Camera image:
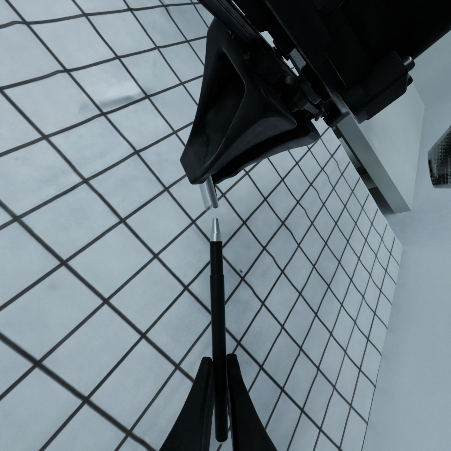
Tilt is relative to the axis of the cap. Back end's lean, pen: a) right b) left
b
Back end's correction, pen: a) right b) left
a
